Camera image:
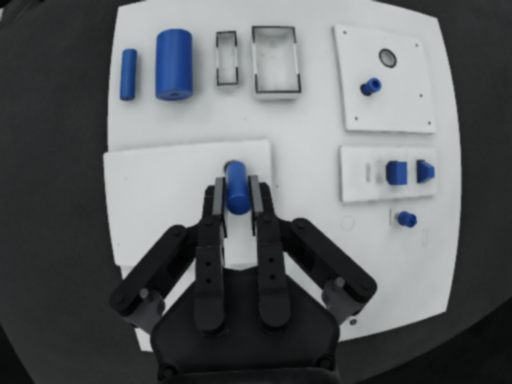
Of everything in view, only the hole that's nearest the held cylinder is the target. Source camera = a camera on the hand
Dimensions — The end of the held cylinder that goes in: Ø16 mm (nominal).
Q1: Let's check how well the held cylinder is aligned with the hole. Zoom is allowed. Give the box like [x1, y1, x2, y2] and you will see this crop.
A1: [180, 110, 290, 220]
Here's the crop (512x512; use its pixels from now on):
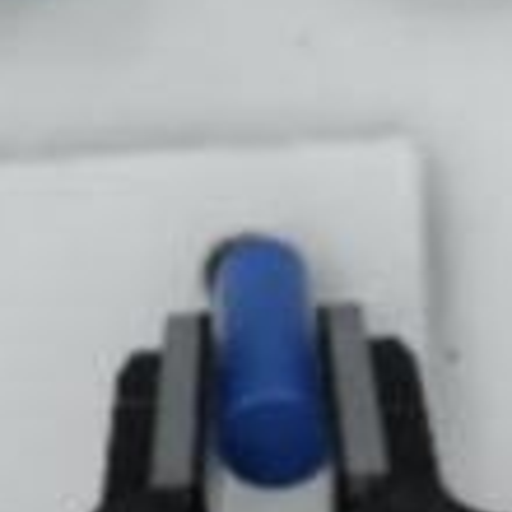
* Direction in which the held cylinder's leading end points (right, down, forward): [-0.09, -0.52, 0.85]
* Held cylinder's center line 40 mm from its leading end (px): [271, 404]
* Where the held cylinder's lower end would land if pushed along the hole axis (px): [264, 279]
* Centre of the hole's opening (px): [247, 278]
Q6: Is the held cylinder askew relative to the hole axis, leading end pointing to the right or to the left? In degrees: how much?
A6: Left, 3 degrees
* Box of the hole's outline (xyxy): [200, 230, 294, 324]
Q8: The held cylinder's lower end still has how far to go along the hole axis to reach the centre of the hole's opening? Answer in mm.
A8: Hard to tell when looking along the axis: probably 0 to 19 mm. A look from the side would help.
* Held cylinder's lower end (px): [263, 279]
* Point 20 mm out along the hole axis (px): [242, 277]
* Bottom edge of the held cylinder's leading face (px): [262, 320]
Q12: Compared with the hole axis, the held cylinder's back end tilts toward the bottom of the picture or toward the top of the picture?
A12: Down
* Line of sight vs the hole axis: 2 degrees
